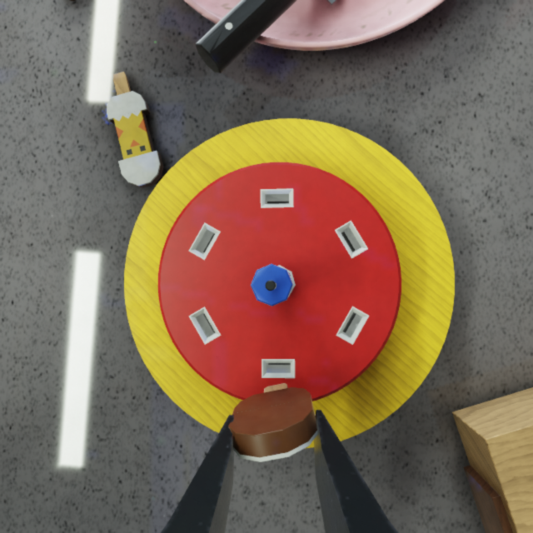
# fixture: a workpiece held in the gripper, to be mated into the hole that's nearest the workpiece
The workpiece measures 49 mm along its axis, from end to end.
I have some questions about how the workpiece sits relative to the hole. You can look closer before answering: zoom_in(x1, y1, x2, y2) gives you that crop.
zoom_in(220, 350, 320, 450)
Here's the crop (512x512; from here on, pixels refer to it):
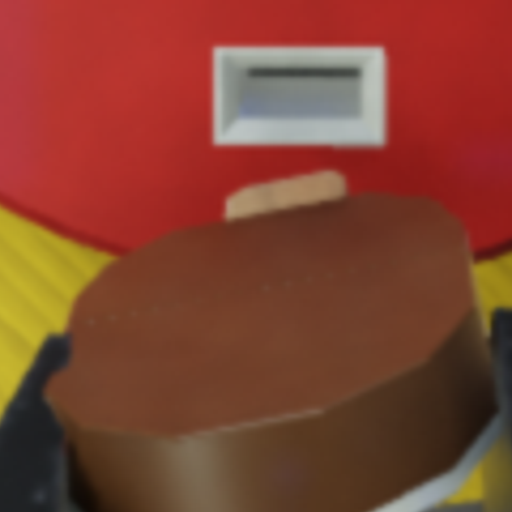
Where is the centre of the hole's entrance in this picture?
x=299, y=96
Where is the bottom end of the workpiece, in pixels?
x=291, y=186
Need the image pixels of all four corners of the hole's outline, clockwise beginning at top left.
x=227, y=59, x=371, y=60, x=372, y=132, x=227, y=131
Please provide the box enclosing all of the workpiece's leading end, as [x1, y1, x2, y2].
[239, 165, 342, 207]
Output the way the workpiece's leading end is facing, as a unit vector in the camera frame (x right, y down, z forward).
[0.05, -0.05, 1.00]
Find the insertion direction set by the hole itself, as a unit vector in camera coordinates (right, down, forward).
[0.06, 0.03, 1.00]
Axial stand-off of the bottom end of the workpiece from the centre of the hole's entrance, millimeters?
Can't tell exactly from nearly end-on: probably 5 to 24 mm. A look from the side would help.
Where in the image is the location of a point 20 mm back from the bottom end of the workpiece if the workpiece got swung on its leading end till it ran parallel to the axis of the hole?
x=281, y=262
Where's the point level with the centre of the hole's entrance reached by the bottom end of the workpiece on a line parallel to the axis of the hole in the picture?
x=295, y=152
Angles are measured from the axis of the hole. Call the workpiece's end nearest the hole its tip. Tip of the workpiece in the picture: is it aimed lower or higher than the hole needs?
higher
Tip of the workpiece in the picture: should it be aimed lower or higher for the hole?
lower
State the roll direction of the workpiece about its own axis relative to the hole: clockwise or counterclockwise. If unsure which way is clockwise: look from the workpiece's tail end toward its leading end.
counterclockwise
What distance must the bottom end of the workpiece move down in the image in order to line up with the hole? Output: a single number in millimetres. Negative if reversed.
-4.6
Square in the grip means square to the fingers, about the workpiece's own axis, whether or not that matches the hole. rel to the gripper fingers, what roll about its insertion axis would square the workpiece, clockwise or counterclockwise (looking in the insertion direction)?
clockwise
